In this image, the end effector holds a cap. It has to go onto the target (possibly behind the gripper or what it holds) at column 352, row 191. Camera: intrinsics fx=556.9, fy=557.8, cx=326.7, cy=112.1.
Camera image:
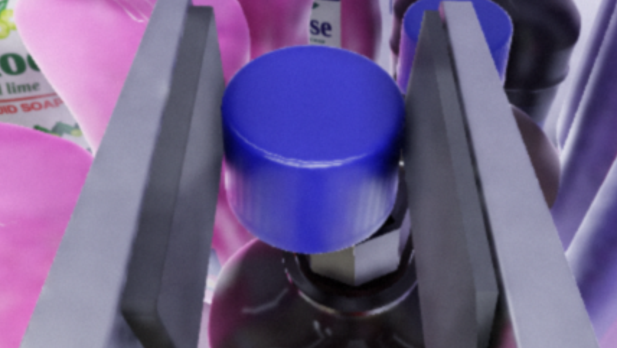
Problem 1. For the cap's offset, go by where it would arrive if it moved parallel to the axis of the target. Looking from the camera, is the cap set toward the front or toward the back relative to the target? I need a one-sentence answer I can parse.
It is set toward the front.
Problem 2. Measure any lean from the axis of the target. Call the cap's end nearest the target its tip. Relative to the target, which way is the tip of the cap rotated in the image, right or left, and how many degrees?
Left, 5 degrees
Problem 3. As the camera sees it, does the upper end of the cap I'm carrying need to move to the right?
No
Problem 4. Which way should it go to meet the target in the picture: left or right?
Right
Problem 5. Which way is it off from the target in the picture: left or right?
Left
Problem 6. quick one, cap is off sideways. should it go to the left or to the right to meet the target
to the right
